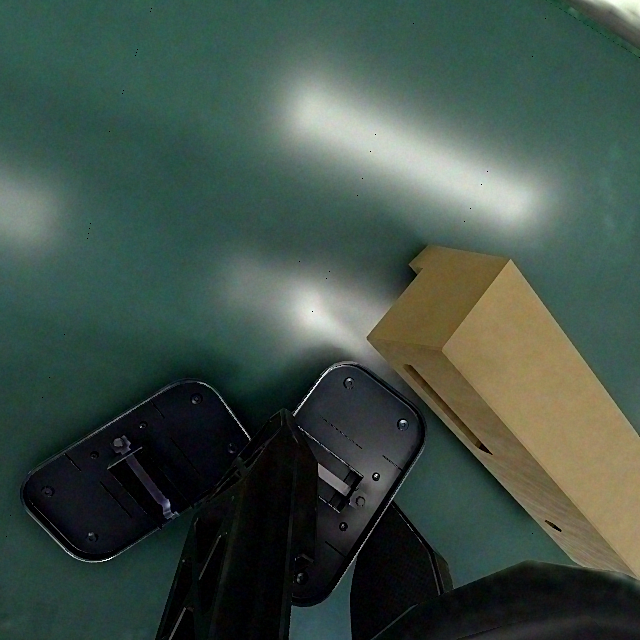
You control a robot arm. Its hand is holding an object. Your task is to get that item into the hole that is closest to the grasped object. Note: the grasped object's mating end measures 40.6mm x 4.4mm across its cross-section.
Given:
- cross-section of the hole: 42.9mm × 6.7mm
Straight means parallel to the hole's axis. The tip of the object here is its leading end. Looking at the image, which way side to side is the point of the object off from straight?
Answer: Left
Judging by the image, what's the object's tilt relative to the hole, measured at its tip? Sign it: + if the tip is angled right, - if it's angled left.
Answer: -3°
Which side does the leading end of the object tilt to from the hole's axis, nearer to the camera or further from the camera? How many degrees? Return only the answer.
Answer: 0 degrees
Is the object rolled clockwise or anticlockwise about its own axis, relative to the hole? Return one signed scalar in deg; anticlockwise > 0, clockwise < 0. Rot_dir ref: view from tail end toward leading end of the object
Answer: 21
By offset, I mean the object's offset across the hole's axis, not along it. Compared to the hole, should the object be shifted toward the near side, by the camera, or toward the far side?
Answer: Toward the near side, 9 mm.
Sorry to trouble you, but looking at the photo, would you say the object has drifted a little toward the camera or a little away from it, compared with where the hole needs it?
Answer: away
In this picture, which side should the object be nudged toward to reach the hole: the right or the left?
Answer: It should be nudged toward the right.
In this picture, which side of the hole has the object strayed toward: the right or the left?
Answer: It has strayed toward the left.
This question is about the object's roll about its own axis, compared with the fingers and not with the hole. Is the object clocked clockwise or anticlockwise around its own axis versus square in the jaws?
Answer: Anticlockwise
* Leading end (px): [388, 386]
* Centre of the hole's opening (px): [447, 410]
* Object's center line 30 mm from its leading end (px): [336, 462]
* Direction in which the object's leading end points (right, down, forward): [0.59, -0.76, 0.27]
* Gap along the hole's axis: 3 mm
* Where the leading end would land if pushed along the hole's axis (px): [394, 379]
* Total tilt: 3 degrees
